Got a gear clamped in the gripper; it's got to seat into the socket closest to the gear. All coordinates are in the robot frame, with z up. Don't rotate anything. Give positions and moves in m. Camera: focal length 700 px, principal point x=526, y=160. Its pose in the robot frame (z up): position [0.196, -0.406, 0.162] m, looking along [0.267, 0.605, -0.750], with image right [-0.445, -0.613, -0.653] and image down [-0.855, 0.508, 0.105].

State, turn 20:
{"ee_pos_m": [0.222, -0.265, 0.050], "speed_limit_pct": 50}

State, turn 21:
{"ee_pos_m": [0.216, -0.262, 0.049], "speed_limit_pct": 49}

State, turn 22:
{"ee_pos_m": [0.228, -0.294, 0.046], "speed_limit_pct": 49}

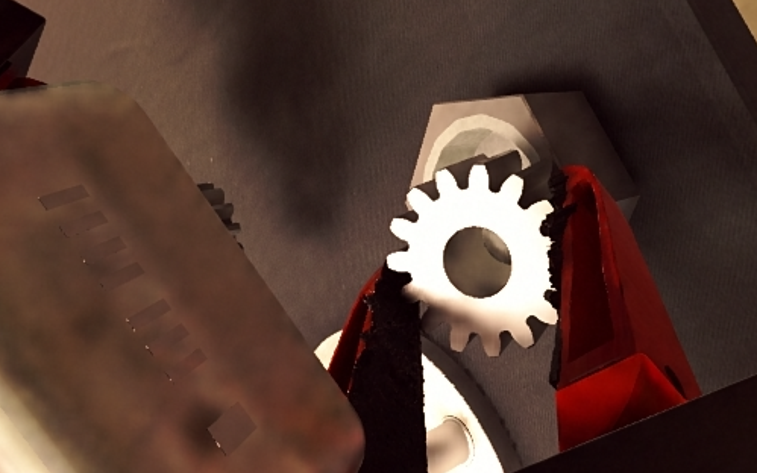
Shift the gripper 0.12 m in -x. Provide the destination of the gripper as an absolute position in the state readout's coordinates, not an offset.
[0.108, -0.294, 0.046]
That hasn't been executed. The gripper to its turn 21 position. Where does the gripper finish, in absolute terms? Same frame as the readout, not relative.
[0.216, -0.262, 0.049]
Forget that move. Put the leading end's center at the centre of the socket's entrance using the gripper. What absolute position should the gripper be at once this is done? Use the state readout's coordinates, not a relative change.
[0.242, -0.279, 0.035]
